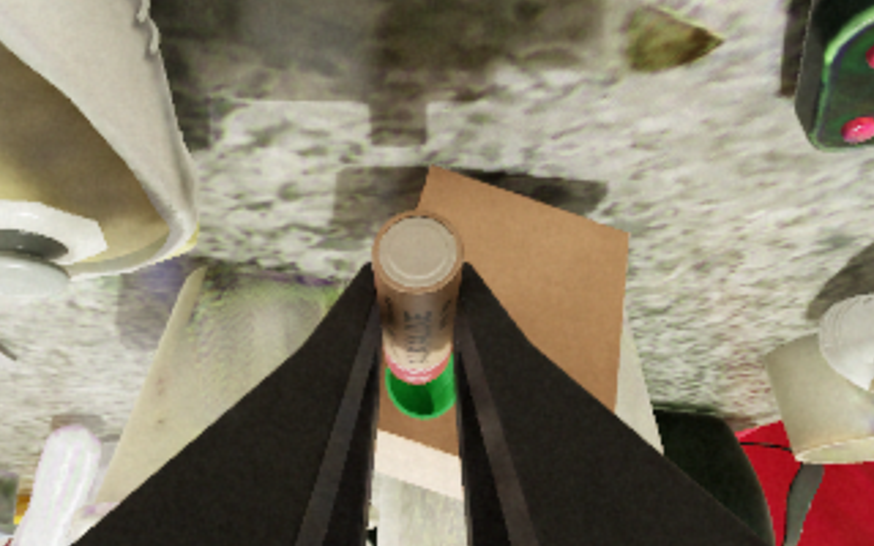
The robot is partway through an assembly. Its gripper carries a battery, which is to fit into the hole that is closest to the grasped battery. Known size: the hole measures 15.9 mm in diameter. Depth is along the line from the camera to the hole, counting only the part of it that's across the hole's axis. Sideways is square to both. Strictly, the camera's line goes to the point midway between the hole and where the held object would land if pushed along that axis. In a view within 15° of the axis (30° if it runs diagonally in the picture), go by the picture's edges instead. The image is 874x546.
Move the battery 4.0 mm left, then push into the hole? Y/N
No. That move goes the wrong way. Swing the battery's tail end 8° right and 5° away from the camera, pivoting on its leading end. Move the battery 4.0 mm right. Then slide it straight in.
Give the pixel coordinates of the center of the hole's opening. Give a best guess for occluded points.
(423, 377)
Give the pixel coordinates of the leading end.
(417, 351)
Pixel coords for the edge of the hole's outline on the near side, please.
(405, 409)
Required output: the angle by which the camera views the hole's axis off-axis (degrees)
18°
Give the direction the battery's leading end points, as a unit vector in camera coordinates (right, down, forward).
[-0.04, 0.61, 0.79]
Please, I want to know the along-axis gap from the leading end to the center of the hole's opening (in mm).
10.5 mm
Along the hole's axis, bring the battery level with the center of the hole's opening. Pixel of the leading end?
(410, 365)
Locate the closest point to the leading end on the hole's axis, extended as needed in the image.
(432, 364)
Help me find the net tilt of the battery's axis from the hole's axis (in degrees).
10°
